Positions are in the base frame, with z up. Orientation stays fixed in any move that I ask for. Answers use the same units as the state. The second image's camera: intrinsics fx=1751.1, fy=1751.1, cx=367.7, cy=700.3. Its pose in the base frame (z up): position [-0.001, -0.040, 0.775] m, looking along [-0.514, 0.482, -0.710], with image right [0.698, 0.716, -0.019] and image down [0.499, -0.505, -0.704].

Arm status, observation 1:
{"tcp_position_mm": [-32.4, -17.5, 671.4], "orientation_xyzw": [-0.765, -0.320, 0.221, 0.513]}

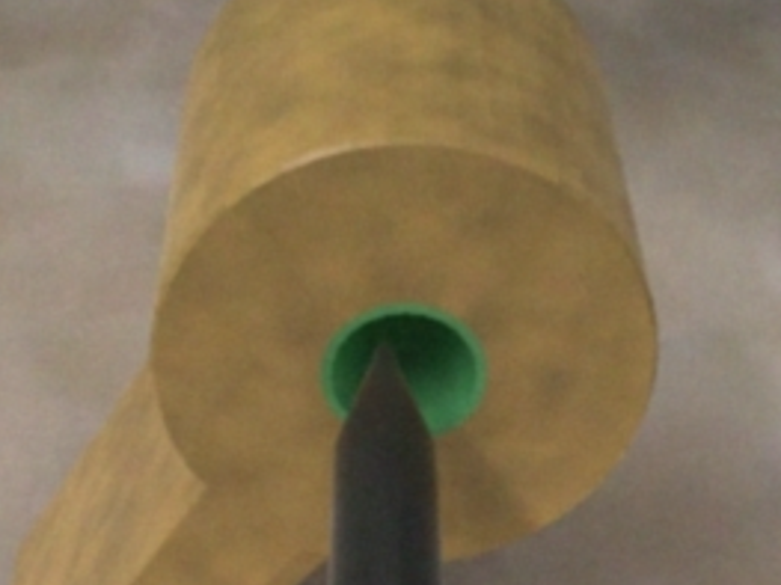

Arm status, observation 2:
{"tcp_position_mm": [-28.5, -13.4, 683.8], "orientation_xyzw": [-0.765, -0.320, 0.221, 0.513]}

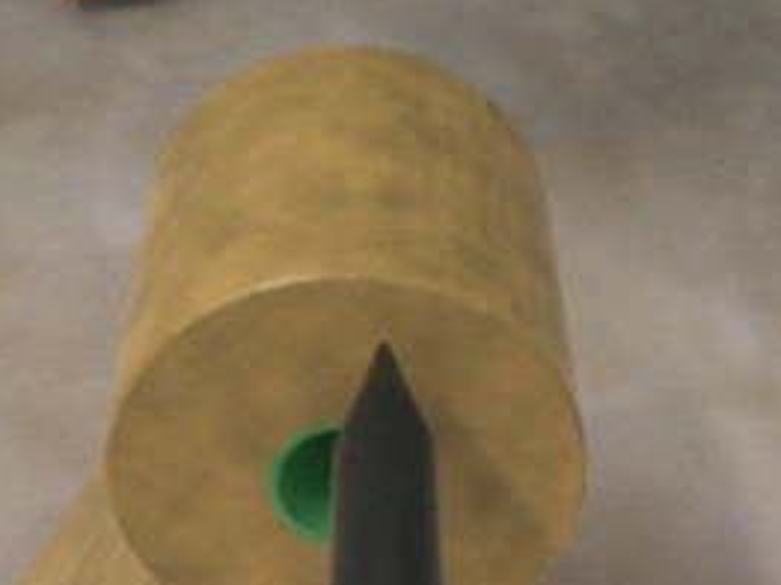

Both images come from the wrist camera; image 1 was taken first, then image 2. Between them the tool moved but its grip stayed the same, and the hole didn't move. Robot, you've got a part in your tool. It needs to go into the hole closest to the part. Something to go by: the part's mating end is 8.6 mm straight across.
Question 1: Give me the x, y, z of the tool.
[-28.5, -13.4, 683.8]
